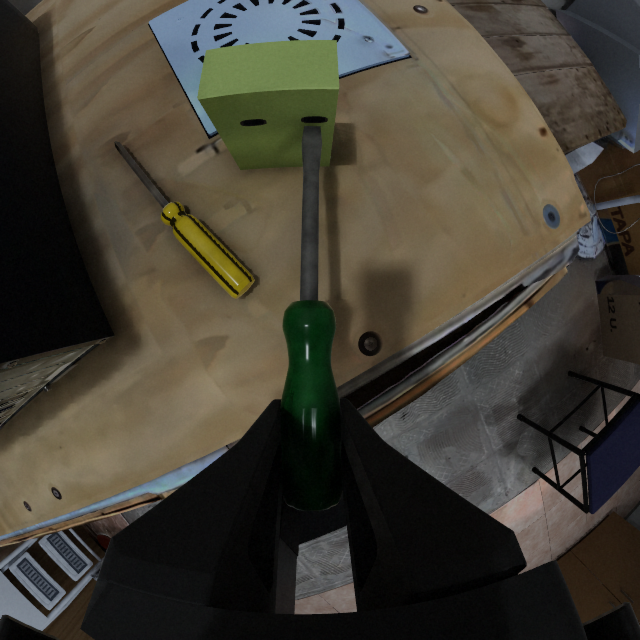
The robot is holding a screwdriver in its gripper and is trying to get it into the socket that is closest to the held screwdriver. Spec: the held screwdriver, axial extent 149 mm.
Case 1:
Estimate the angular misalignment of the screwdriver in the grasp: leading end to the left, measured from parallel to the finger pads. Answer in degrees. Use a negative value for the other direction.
-1

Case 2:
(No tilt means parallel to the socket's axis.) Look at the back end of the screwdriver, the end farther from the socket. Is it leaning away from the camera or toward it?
Toward it

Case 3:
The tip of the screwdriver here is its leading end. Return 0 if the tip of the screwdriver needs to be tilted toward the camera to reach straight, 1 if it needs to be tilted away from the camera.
0

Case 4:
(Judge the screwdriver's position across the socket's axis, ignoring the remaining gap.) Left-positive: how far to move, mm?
-1.0 mm

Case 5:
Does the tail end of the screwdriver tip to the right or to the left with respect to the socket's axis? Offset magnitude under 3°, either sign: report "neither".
neither

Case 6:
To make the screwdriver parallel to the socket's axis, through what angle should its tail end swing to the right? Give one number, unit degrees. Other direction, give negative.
1

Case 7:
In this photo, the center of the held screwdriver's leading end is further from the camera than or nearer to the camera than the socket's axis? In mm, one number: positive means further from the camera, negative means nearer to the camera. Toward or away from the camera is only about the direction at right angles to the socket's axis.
2.3

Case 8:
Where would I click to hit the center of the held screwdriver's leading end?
x=312, y=126

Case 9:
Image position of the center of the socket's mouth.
x=314, y=119

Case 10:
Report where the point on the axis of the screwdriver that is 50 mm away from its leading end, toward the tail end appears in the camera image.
x=311, y=227

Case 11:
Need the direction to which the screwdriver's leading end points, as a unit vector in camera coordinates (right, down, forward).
[-0.01, -0.99, 0.14]

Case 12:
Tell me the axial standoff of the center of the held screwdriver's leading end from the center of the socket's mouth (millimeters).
2.3 mm

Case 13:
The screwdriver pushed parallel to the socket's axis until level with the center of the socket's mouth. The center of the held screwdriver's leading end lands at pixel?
x=312, y=122
